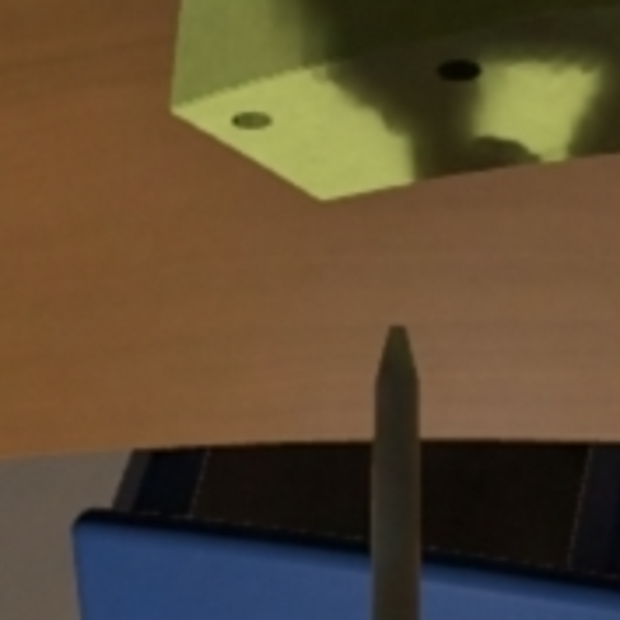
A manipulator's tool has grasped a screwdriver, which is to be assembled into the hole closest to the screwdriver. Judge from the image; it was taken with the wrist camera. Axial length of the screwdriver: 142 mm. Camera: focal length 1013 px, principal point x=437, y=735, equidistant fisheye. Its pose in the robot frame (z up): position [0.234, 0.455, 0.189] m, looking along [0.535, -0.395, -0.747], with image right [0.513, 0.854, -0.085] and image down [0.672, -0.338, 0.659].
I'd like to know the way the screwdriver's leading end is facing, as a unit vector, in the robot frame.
[-0.61, 0.29, -0.74]

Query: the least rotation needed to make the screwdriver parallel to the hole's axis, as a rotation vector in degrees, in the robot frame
[8, 12, -2]

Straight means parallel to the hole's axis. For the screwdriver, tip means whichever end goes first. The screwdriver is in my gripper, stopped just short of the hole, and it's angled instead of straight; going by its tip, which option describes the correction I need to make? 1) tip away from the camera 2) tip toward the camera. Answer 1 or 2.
2

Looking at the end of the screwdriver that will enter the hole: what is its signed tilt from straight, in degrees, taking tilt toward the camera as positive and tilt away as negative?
-14°

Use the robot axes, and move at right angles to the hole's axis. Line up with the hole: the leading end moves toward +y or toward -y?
+y

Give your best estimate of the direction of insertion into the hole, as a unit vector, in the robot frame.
[-0.73, 0.40, -0.56]

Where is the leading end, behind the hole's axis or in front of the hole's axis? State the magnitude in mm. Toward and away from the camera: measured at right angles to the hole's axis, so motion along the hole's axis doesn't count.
0.3 mm behind
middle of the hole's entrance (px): x=459, y=71
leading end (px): x=397, y=328
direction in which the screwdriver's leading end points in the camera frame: [-0.01, -0.99, 0.11]
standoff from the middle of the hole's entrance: 33.5 mm
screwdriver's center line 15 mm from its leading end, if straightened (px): x=395, y=459
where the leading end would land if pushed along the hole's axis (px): x=402, y=71
